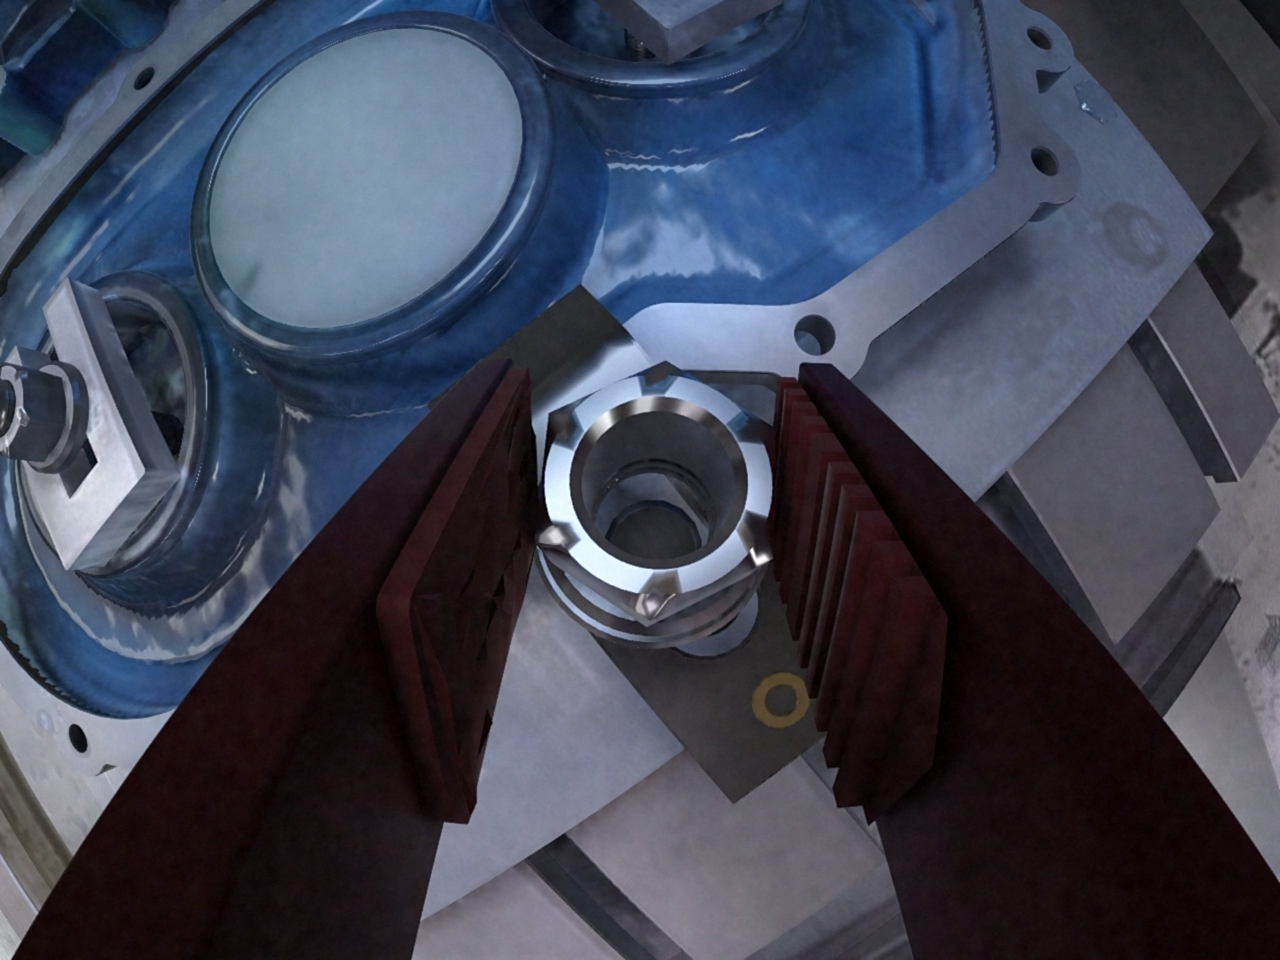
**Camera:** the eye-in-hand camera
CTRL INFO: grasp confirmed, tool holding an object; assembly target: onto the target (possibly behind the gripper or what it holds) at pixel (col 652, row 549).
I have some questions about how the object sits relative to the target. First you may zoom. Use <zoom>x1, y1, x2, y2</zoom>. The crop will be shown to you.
<zoom>450, 280, 860, 690</zoom>
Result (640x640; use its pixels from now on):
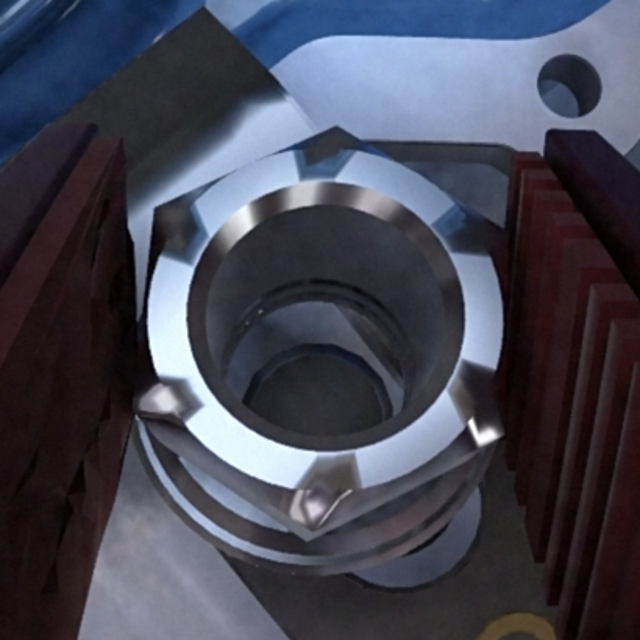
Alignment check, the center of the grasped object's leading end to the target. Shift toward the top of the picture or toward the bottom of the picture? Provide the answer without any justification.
Down
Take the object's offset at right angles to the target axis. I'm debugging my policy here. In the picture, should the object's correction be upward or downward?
Downward
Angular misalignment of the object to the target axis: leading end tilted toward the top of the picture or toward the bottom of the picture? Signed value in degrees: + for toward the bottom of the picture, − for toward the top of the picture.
+12.0
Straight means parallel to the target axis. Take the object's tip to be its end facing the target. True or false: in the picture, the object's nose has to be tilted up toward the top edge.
True
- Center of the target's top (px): (316, 421)
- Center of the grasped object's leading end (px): (315, 387)
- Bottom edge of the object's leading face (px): (316, 575)
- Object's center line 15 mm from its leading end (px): (321, 348)
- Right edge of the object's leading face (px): (499, 387)
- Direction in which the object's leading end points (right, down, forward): [-0.01, 0.26, 0.97]
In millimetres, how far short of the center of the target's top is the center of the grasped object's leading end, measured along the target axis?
Unclear from nearly end-on: roughly 3 to 14 mm. A look from the side would help.
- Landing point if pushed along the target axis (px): (315, 385)
